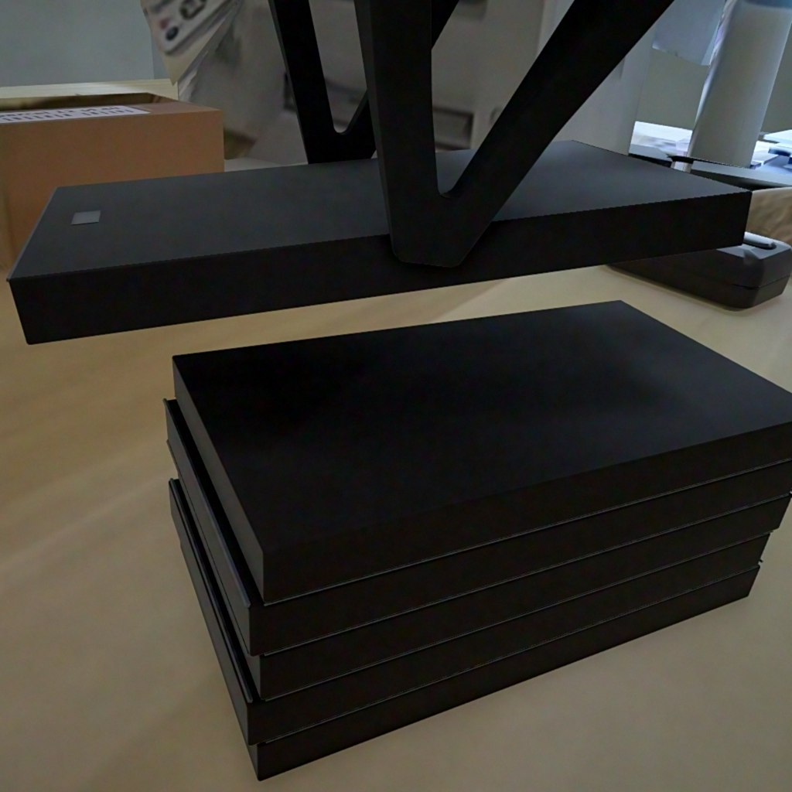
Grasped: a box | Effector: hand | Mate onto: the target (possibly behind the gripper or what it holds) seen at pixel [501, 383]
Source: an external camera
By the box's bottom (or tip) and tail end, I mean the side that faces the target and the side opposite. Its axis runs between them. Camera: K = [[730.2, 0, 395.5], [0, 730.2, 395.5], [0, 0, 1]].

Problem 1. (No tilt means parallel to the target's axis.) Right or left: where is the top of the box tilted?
left

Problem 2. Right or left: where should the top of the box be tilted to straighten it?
right

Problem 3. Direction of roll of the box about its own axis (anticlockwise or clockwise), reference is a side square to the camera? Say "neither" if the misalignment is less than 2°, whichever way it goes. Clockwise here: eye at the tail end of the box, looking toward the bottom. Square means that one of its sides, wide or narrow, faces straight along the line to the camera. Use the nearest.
anticlockwise

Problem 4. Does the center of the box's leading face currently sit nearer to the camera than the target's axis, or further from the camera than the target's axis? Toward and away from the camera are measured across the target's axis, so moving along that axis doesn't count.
further

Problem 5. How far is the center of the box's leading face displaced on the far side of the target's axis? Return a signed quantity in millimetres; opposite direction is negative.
9

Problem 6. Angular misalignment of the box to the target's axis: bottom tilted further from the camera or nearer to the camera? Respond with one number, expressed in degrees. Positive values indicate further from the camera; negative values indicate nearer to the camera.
-1

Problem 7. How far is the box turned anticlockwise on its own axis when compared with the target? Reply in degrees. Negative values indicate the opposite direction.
-9

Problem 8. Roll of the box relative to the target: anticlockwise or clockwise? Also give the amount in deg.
clockwise, 9°
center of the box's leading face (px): [375, 239]
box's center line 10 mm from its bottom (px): [374, 201]
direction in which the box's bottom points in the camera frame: [0.04, 0.88, 0.47]
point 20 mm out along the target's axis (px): [512, 318]

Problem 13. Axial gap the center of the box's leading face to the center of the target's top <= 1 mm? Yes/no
no
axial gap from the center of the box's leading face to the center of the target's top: 35 mm
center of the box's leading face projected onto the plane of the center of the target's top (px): [368, 355]
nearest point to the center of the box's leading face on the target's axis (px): [521, 264]
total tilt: 7°
